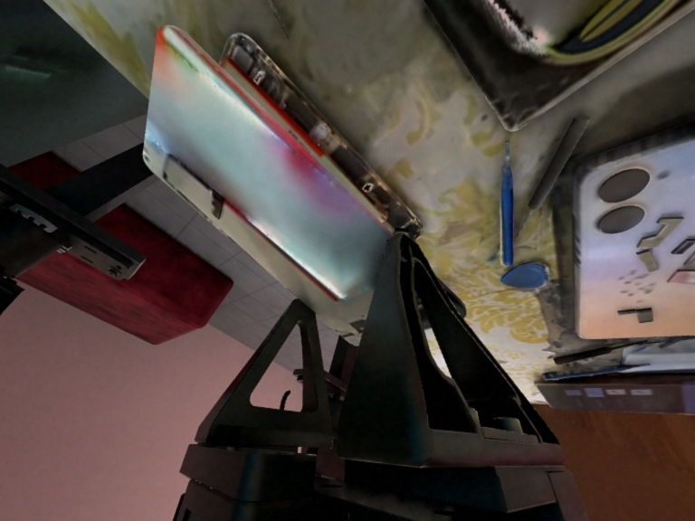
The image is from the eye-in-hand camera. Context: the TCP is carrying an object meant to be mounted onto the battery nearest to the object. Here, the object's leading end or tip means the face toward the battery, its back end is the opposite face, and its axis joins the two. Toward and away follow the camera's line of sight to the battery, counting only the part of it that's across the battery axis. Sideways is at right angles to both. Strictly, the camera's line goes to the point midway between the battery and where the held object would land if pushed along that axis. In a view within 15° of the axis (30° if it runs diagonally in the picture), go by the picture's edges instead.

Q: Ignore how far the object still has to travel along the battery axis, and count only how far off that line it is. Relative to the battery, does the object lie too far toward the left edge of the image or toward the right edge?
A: It lies too far toward the right edge.
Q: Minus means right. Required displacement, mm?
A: 20.3 mm
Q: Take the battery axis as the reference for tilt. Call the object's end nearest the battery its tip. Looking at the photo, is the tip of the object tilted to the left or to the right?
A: To the right.
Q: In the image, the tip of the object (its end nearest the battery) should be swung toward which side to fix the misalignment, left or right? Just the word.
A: left
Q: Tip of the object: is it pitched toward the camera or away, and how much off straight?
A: Away, 3°
